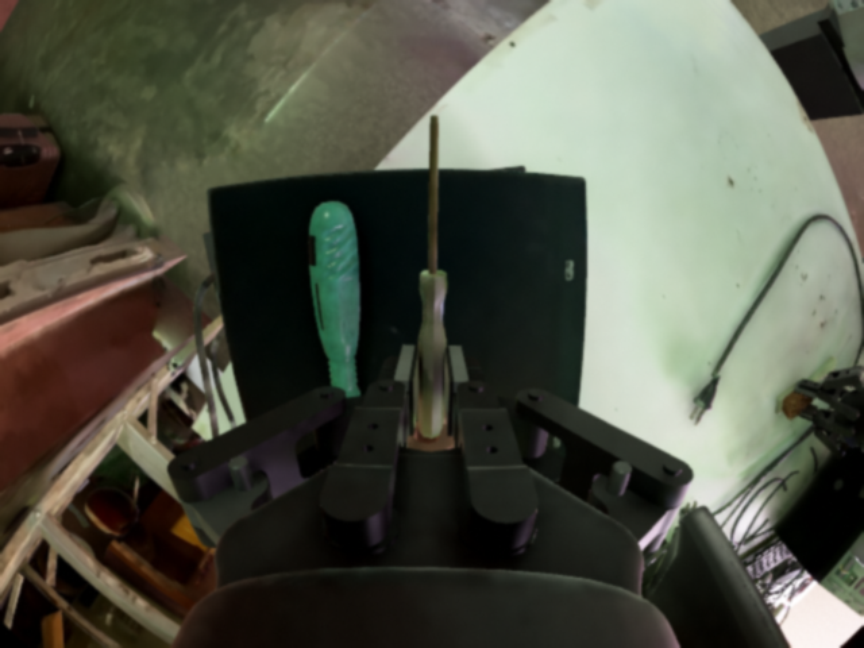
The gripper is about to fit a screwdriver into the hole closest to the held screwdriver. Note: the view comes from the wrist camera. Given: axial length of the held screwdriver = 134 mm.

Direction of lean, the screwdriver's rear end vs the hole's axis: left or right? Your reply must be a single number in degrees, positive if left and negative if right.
-0.4
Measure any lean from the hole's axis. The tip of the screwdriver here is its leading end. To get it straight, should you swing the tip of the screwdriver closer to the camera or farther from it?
closer
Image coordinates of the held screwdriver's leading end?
(430, 430)
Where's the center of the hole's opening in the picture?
(427, 435)
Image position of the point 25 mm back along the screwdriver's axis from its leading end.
(430, 386)
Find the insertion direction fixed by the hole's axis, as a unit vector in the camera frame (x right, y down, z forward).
[0.00, 0.96, 0.28]
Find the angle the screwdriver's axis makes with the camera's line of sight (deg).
49.6
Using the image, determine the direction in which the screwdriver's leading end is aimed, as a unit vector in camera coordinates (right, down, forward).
[-0.01, 0.91, 0.41]
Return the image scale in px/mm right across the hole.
2.1
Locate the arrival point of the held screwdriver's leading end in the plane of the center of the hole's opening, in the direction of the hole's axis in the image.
(430, 435)
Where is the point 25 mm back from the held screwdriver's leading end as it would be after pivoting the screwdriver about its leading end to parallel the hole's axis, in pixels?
(430, 383)
